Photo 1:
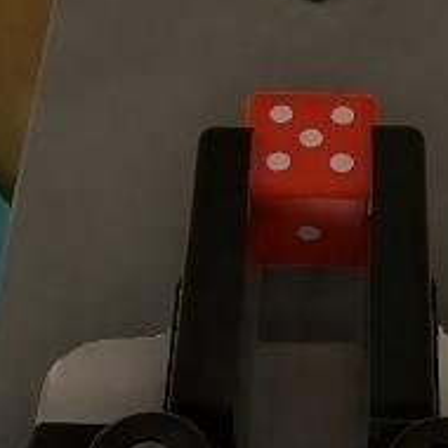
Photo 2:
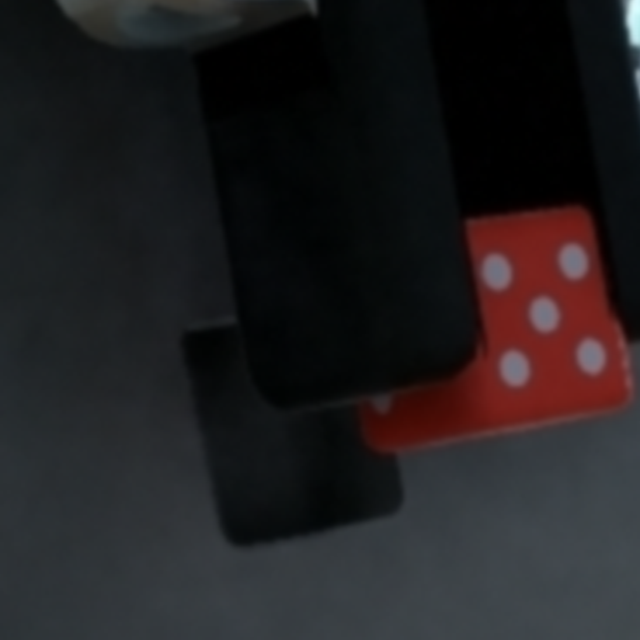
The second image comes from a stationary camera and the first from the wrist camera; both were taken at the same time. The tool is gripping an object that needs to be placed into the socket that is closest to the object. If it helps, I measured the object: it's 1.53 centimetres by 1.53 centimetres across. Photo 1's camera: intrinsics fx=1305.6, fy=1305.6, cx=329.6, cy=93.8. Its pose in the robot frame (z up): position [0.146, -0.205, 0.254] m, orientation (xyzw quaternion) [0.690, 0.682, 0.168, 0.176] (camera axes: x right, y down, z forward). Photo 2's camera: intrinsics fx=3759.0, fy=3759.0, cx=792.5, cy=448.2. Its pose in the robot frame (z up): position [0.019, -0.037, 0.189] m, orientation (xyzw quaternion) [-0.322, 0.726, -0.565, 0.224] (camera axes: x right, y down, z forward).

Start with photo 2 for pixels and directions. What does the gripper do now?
Shift the object 3.2 mm down in the image. Then guide it straight in.
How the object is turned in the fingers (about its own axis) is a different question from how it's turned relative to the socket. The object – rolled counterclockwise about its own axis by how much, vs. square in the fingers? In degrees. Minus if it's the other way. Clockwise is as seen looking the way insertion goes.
0
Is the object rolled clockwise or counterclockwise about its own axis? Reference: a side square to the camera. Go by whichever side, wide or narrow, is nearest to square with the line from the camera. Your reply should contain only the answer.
Clockwise
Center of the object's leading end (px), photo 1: (310, 219)
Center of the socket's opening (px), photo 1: (312, 282)
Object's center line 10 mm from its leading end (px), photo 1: (311, 167)
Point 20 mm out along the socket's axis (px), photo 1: (308, 192)
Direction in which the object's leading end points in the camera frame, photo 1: [-0.01, 0.67, 0.74]
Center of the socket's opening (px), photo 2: (295, 420)
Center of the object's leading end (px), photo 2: (423, 344)
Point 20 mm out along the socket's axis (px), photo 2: (445, 383)
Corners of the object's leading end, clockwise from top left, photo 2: (321, 255), (486, 234), (522, 429), (359, 457)
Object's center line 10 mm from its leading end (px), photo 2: (501, 325)
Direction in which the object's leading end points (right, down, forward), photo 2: [-0.64, 0.12, 0.76]
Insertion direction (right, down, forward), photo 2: [-0.66, 0.14, 0.74]
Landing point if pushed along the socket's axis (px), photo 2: (283, 381)
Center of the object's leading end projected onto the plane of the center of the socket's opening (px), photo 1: (314, 303)
